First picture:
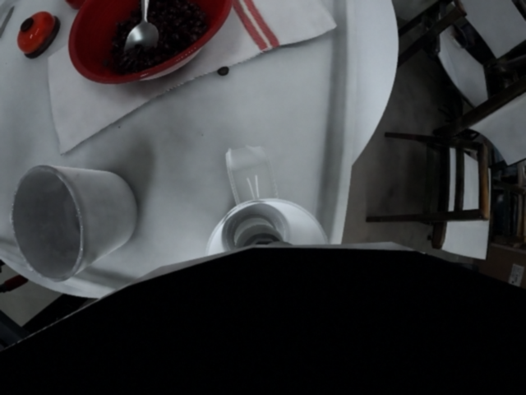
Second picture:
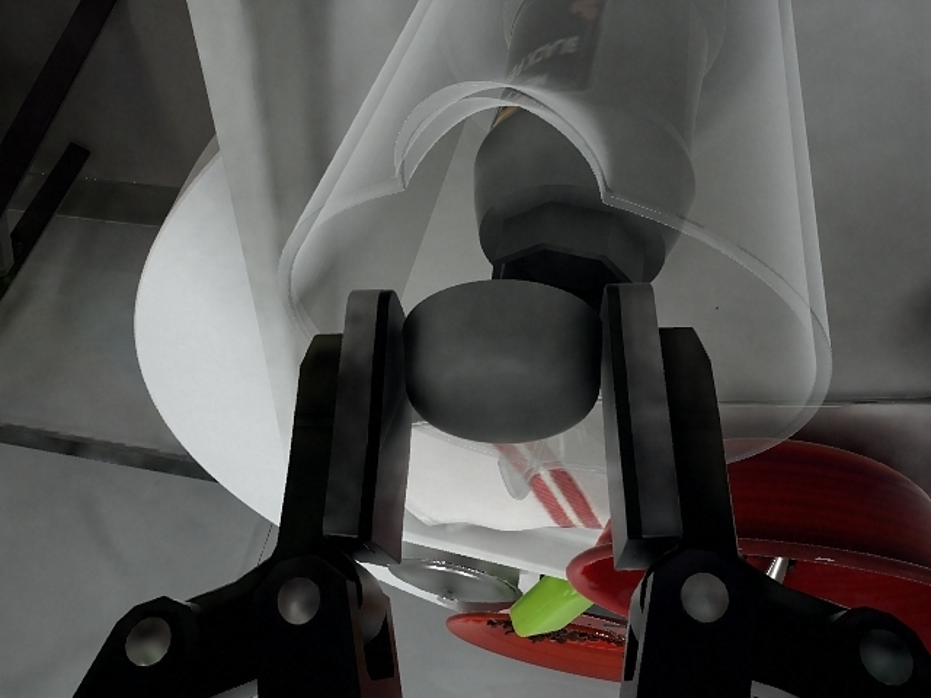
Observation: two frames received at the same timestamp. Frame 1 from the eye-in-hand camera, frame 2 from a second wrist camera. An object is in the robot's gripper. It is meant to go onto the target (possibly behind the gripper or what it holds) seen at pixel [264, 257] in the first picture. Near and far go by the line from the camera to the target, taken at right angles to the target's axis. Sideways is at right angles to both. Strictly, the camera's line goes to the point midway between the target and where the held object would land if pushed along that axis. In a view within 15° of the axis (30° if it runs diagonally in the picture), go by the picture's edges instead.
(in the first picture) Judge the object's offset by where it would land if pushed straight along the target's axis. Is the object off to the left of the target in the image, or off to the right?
It's off to the right.
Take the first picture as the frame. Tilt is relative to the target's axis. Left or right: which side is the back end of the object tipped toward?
Left
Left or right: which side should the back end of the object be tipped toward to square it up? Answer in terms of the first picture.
Right
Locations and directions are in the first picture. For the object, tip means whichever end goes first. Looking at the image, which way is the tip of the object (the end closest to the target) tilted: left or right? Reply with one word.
right
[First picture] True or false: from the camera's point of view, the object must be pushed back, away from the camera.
False
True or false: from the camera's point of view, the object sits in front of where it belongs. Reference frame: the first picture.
False
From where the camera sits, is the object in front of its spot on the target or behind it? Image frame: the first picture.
behind
